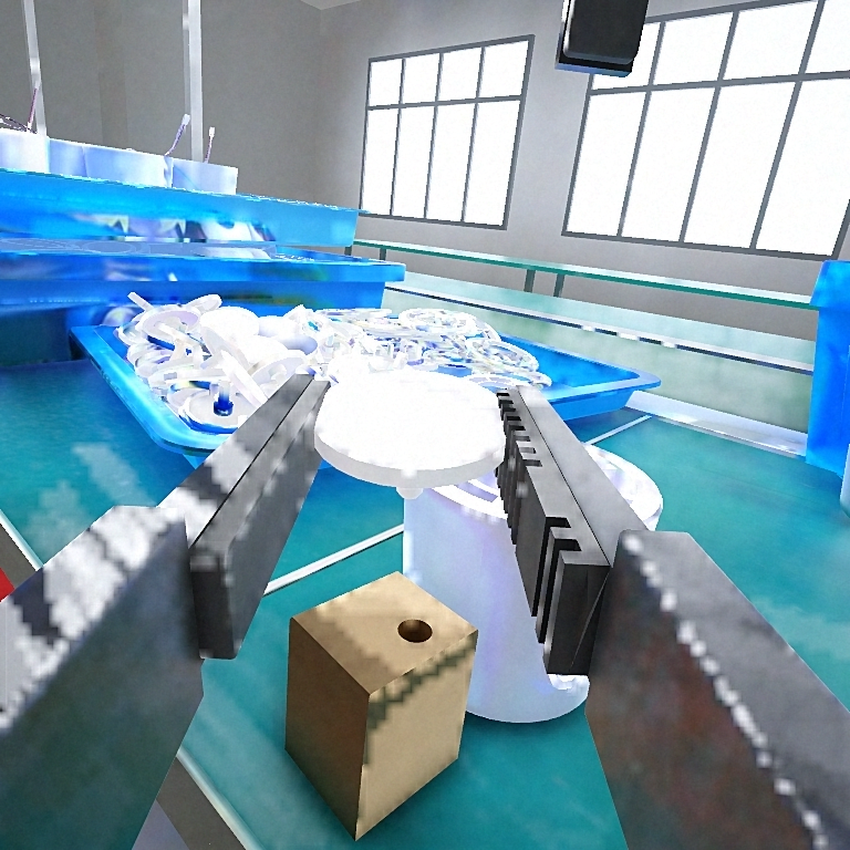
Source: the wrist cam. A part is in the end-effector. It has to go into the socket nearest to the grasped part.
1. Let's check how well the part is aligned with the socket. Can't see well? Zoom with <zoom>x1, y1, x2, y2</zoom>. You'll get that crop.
<zoom>180, 310, 570, 700</zoom>
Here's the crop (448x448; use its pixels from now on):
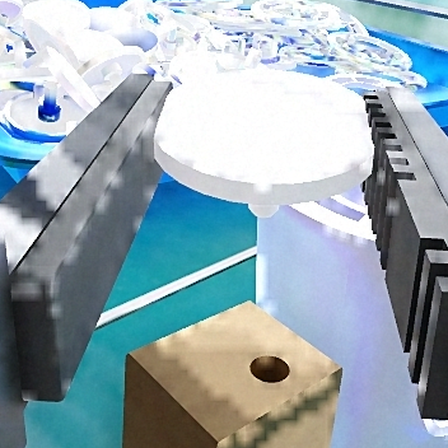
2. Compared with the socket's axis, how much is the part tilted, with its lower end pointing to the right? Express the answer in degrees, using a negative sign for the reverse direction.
+2.7
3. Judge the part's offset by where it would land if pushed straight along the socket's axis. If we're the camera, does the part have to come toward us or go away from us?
toward us
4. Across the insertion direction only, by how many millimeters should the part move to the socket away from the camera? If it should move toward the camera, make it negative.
-1.5 mm
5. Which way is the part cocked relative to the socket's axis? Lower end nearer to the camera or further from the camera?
Further
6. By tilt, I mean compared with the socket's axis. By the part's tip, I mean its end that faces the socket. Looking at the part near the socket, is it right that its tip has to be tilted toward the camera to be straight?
Yes
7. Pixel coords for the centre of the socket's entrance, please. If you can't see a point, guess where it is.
(269, 368)
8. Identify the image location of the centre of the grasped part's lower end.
(263, 211)
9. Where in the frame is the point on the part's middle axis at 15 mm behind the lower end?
(267, 125)
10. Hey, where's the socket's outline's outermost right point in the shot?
(289, 371)
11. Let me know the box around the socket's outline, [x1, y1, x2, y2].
[249, 355, 289, 382]
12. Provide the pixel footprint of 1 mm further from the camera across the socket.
4.1
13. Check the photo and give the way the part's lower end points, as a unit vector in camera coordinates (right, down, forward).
[-0.05, 0.87, 0.49]
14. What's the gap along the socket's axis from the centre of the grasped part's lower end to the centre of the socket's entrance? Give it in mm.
27.2 mm
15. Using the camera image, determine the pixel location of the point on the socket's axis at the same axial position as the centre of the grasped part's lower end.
(288, 218)
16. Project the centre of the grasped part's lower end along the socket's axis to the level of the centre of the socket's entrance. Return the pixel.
(247, 360)
